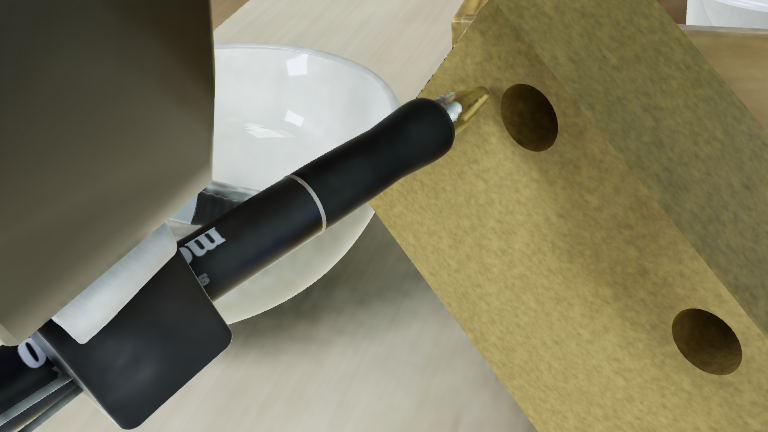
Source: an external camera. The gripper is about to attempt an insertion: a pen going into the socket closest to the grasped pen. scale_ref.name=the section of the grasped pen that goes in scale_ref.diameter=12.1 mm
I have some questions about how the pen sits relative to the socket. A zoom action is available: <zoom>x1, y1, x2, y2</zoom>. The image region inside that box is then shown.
<zoom>310, 0, 610, 300</zoom>
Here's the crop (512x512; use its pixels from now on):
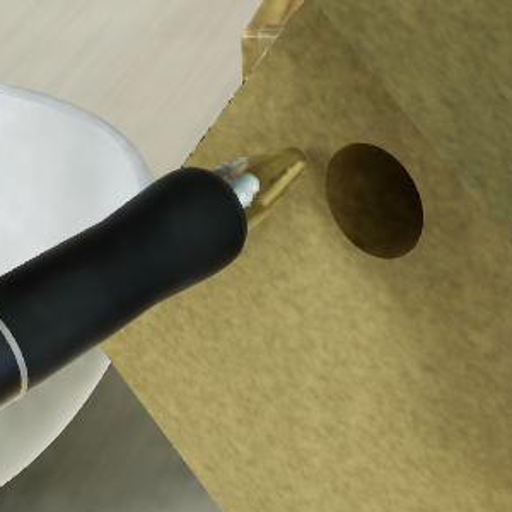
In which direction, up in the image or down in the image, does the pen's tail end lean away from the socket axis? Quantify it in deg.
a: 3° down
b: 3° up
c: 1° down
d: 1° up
a
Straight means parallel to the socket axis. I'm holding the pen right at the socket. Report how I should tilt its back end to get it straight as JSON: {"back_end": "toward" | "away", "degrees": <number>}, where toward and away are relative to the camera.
{"back_end": "toward", "degrees": 3}
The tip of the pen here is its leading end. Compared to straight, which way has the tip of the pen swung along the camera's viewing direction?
Toward the camera
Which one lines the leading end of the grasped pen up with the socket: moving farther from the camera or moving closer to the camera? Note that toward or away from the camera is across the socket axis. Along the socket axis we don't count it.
Closer
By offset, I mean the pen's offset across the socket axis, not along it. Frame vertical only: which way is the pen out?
Toward the top
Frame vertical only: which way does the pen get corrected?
Toward the bottom
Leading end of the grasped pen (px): [298, 157]
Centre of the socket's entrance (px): [373, 201]
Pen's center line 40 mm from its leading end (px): [36, 319]
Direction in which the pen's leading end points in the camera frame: [0.72, -0.48, 0.50]
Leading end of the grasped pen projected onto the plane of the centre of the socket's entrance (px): [310, 151]
